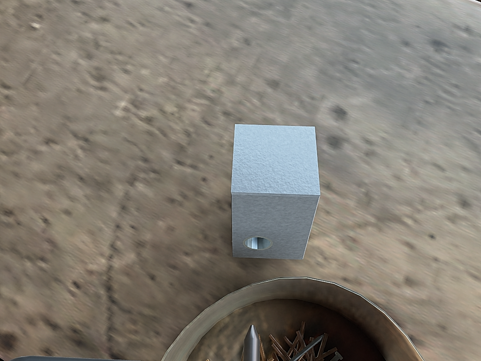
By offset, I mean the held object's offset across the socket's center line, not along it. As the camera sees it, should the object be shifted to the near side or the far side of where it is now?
the far side
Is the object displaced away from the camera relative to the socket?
No
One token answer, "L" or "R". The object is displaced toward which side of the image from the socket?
L
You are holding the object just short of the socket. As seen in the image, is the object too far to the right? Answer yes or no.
No
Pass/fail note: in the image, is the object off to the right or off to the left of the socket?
Off to the left
